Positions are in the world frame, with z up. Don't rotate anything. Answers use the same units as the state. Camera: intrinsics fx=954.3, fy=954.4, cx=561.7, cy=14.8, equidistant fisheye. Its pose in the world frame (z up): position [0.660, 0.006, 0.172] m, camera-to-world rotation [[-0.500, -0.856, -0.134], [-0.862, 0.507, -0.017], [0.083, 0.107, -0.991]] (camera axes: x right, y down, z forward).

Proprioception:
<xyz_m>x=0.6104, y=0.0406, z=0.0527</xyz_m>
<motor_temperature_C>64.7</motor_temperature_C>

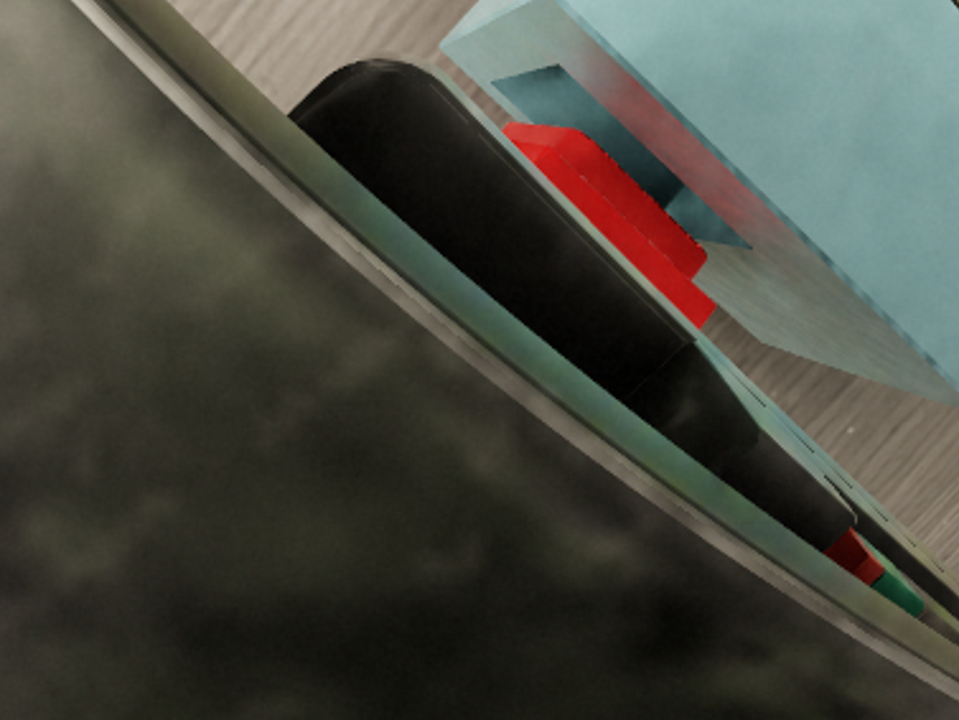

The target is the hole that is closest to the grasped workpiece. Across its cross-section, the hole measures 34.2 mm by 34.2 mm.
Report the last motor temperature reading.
64.7 C

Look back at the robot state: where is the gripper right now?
x=0.6104, y=0.0406, z=0.0527
